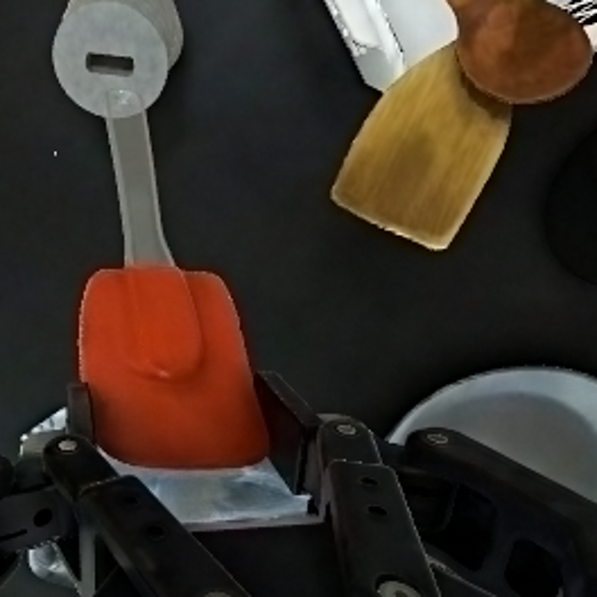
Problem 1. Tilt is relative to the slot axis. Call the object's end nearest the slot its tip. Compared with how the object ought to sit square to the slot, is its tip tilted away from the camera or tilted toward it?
Away from the camera
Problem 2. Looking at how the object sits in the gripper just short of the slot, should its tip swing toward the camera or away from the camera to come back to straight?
Its tip should swing 14.2° toward the camera.
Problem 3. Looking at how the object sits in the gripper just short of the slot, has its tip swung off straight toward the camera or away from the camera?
Its tip has swung 14.2° away from the camera.
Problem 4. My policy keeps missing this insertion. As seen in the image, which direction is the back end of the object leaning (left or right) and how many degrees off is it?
Right, 10.5 degrees
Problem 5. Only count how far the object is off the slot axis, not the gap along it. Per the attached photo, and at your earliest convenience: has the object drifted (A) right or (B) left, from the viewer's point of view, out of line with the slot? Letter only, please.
A
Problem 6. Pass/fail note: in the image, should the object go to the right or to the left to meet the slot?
To the left
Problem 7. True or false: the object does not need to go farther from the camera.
True
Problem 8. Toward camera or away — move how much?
4.8 mm toward the camera.
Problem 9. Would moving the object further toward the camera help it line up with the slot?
Yes
